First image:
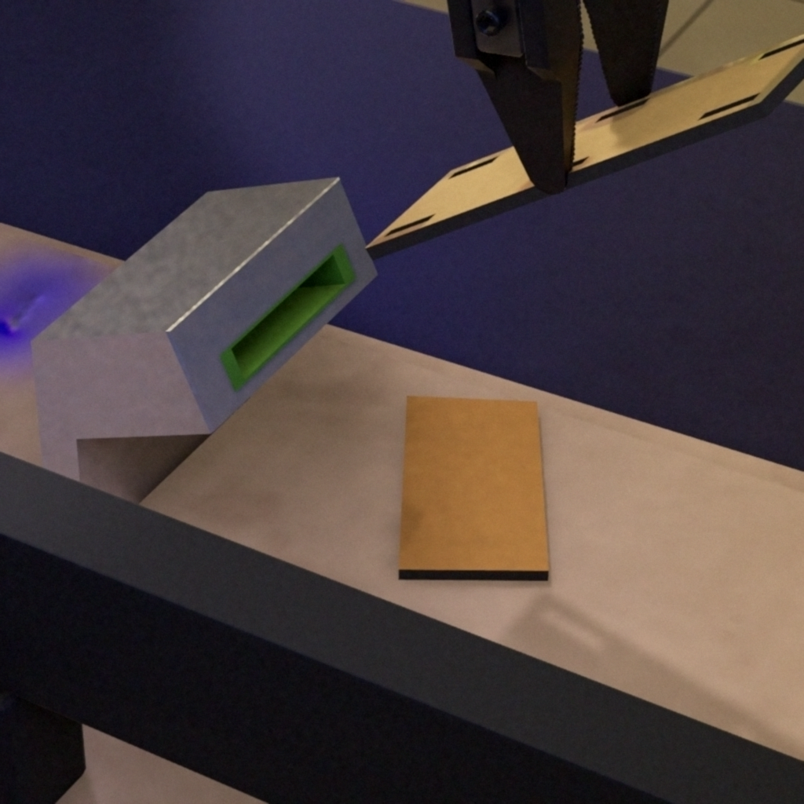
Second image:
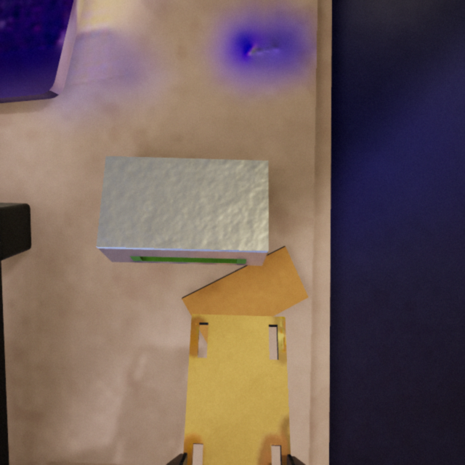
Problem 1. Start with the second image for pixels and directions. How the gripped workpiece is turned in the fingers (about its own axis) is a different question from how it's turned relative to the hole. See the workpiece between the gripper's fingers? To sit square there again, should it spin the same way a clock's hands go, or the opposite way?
It should spin the opposite way to a clock's hands, by 2°.
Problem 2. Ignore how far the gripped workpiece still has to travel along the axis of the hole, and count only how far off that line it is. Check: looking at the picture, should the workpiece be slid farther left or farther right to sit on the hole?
Farther left
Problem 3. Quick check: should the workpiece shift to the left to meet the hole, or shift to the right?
It should shift to the left.
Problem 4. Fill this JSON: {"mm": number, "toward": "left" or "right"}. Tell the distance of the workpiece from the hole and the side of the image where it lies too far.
{"mm": 20.5, "toward": "right"}
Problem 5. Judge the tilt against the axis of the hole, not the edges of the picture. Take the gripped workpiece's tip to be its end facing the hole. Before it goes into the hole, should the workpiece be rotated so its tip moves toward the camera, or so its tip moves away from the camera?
It should be rotated so its tip moves toward the camera.
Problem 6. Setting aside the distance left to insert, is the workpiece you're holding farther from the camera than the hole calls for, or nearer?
Nearer
